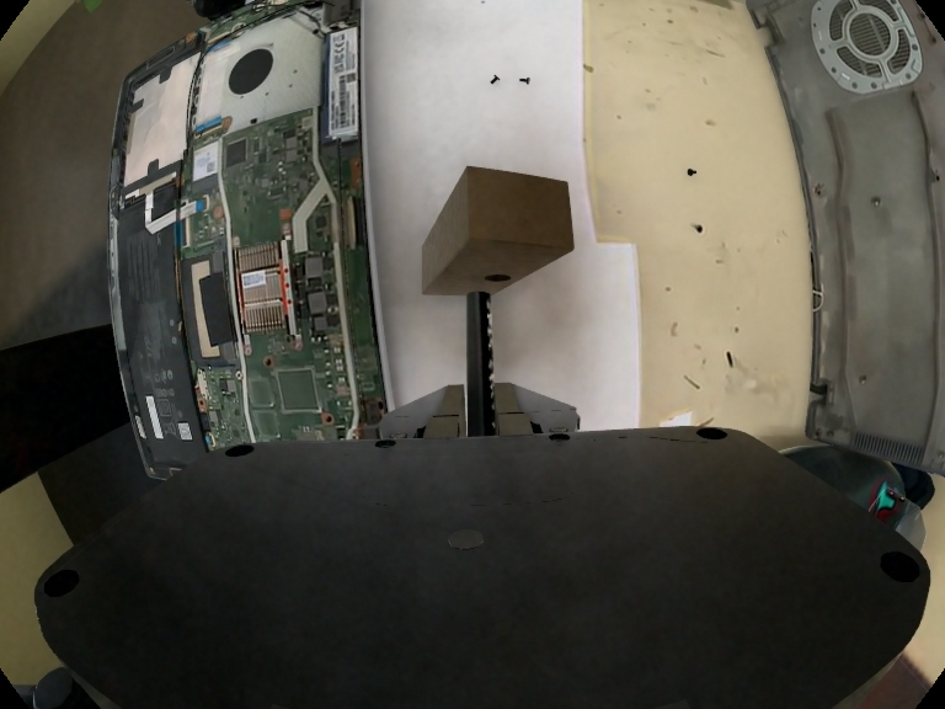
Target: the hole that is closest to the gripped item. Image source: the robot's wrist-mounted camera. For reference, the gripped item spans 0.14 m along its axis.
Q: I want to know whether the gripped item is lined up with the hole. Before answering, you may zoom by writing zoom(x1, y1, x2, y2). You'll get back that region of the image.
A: zoom(410, 240, 560, 390)
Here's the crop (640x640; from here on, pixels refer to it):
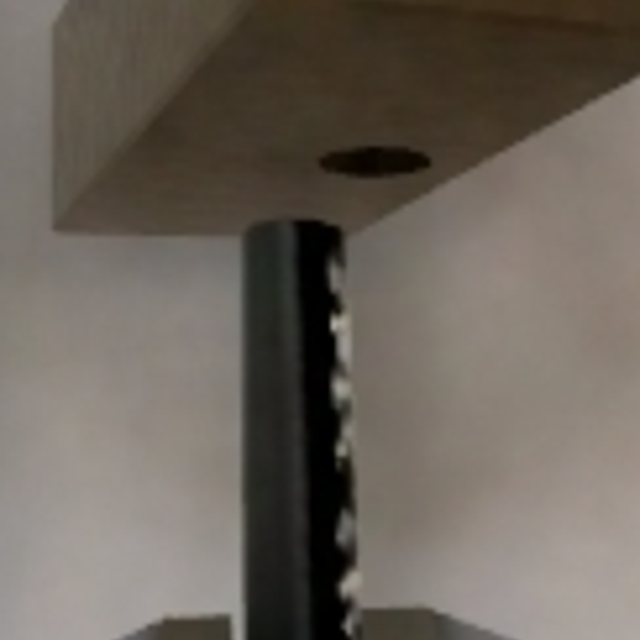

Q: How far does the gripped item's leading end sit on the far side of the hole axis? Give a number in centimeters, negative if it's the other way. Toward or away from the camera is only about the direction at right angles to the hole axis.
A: +0.1

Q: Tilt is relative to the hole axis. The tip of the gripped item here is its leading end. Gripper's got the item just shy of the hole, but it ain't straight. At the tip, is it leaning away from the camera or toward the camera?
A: Away

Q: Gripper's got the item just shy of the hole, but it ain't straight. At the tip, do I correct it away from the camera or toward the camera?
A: Toward

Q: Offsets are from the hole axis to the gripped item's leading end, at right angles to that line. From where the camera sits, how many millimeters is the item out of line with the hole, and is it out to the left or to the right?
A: 7 mm, to the left
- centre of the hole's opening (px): (376, 162)
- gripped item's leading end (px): (293, 234)
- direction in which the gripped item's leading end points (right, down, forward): [-0.03, -0.99, 0.13]
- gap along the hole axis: 0.6 cm
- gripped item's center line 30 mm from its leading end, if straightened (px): (301, 574)
